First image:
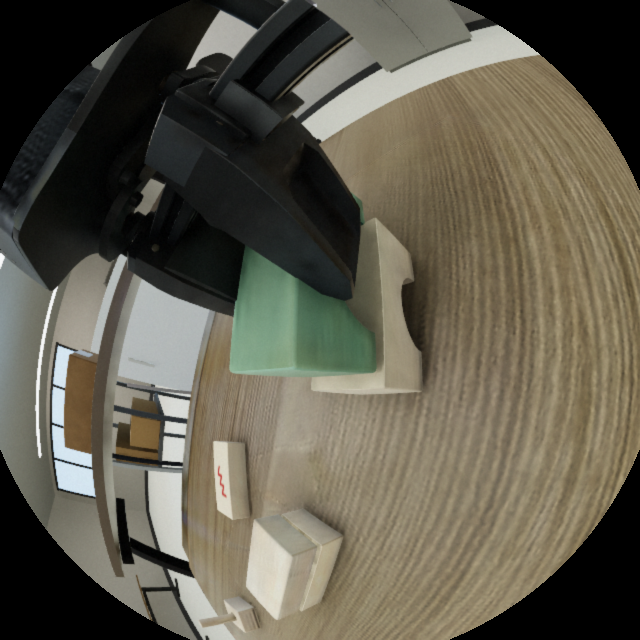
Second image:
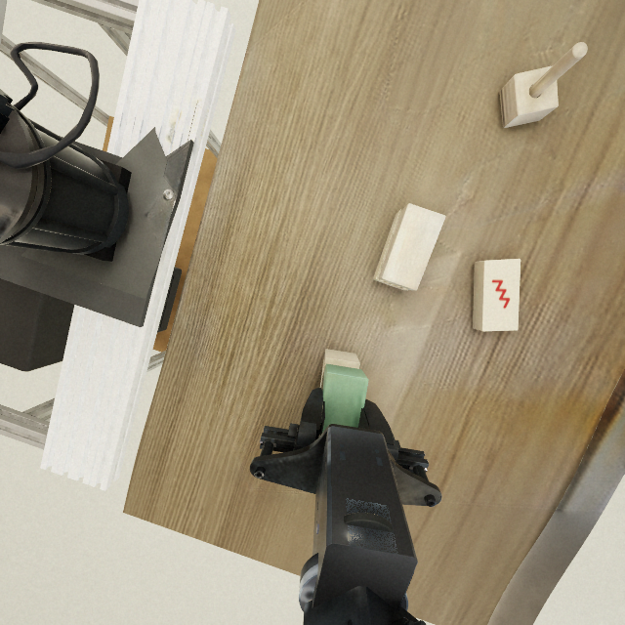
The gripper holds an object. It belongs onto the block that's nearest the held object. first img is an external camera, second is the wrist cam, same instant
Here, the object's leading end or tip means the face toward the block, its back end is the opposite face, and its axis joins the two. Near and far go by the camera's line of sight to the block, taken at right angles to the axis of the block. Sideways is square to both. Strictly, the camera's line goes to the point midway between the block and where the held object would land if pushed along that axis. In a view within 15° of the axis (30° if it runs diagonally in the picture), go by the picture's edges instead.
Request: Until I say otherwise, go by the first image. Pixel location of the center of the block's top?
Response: (345, 299)
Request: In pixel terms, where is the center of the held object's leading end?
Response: (335, 285)
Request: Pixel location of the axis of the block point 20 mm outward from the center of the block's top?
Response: (301, 275)
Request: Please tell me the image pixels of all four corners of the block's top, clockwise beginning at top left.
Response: (319, 245), (375, 215), (385, 389), (309, 391)
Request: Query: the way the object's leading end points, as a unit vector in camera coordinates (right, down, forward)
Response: [0.72, 0.20, 0.67]
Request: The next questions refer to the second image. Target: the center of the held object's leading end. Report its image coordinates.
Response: (338, 401)
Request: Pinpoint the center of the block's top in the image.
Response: (337, 395)
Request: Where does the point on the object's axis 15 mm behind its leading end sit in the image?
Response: (339, 409)
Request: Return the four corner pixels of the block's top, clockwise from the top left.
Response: (325, 357), (360, 362), (348, 431), (314, 425)
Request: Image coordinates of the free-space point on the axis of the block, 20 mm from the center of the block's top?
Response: (338, 406)
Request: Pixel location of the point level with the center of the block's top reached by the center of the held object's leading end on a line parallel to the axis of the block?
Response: (337, 399)
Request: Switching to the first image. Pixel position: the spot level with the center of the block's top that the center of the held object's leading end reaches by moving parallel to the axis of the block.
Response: (342, 289)
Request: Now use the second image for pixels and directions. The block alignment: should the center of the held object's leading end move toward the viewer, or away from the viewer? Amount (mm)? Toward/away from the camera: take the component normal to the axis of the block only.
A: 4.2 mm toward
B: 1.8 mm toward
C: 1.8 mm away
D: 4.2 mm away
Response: A
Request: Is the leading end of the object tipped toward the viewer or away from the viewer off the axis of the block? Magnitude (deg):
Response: 5 degrees away
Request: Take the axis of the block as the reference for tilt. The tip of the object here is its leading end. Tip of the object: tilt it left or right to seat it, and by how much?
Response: Right by 2°
